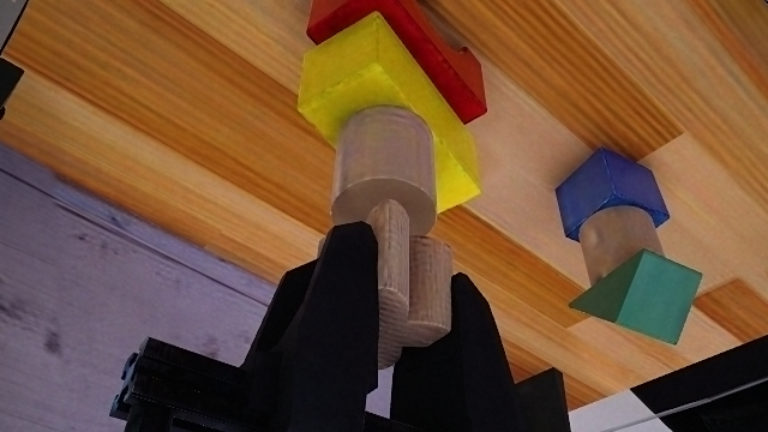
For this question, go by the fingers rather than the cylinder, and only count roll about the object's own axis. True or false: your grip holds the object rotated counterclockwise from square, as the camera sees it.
False

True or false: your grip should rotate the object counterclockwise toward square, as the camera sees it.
True

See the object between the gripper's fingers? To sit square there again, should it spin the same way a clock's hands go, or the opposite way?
It should spin the opposite way to a clock's hands, by 11°.

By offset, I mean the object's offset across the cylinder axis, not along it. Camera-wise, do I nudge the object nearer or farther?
farther

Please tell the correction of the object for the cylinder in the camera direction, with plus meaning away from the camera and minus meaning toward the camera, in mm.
+5.7 mm

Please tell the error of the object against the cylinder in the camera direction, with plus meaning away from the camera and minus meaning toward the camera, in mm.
-5.7 mm
